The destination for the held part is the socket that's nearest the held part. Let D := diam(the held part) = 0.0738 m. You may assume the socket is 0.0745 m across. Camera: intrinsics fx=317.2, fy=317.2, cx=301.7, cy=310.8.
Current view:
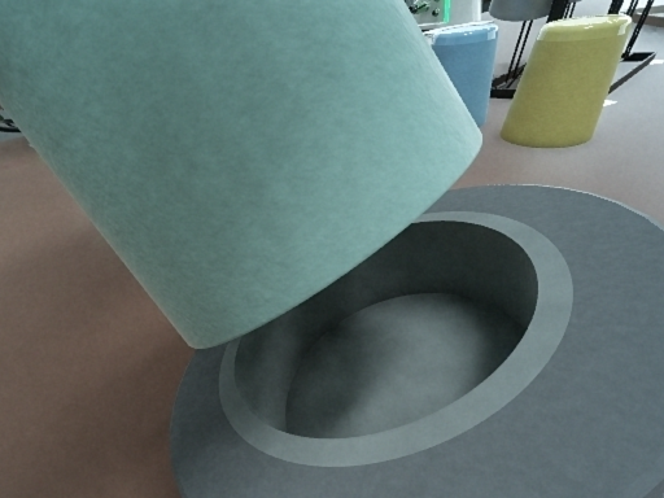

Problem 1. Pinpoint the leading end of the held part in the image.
(314, 238)

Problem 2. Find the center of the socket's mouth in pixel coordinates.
(357, 302)

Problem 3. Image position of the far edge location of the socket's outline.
(330, 250)

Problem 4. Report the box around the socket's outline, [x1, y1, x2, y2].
[234, 220, 537, 438]

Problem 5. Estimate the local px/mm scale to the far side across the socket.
2.2

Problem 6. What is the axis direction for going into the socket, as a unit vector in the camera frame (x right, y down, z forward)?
[0.46, 0.73, 0.51]

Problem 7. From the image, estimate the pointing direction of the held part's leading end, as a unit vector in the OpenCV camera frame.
[0.58, 0.75, 0.31]

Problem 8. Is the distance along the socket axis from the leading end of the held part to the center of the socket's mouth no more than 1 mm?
No

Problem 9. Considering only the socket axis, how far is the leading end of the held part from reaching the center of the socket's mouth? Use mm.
19.3 mm

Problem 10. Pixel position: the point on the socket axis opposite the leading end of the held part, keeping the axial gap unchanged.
(326, 238)

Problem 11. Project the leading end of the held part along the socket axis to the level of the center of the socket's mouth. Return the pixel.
(346, 299)

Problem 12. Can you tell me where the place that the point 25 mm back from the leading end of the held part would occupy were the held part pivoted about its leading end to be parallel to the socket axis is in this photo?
(258, 130)

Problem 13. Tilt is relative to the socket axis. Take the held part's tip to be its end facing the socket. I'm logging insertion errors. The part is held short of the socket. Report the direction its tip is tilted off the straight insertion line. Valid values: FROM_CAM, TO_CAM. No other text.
TO_CAM

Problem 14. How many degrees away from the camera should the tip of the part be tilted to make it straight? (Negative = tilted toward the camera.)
11°

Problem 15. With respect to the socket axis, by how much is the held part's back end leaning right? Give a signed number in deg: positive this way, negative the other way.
-7

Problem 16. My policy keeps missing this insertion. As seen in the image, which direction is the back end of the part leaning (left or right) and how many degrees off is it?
Left, 7 degrees

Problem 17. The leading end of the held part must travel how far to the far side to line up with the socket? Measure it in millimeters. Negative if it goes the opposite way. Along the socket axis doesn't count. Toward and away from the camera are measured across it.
-3.4
